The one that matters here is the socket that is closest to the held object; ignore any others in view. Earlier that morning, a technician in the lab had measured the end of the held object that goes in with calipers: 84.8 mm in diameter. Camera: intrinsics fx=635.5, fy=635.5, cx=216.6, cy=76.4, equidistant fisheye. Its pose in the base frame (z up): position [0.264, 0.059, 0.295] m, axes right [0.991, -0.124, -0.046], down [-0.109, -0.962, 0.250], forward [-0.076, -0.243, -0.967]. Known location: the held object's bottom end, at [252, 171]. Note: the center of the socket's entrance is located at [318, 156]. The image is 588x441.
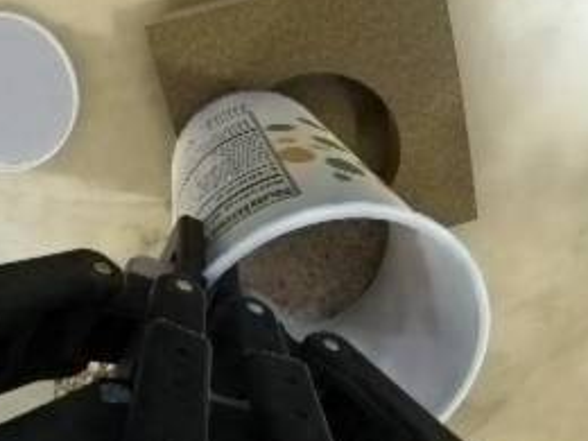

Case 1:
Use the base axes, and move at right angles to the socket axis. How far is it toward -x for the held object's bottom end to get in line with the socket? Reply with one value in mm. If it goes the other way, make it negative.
-34.4
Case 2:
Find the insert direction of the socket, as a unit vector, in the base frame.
[0.00, 0.00, -1.00]
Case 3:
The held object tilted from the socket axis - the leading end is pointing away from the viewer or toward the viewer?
Away
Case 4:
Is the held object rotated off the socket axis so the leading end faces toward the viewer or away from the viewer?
Away
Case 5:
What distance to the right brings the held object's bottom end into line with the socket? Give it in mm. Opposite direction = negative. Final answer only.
+34.5
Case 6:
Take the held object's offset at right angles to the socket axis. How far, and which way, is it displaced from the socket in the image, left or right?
34.5 mm left
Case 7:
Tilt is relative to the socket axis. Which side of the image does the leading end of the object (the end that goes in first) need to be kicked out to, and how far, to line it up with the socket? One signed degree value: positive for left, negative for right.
-8°
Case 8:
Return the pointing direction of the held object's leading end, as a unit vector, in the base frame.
[-0.13, -0.09, -0.99]
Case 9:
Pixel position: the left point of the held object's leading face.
[170, 186]
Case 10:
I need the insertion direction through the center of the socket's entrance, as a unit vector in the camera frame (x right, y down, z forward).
[0.05, -0.25, 0.97]
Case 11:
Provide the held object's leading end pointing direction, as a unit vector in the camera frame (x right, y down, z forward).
[-0.07, -0.15, 0.99]
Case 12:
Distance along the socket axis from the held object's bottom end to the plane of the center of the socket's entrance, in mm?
Unclear from this far: about 3 to 37 mm. A closer look would help.
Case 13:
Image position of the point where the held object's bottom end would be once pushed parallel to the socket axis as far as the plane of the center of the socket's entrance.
[252, 166]
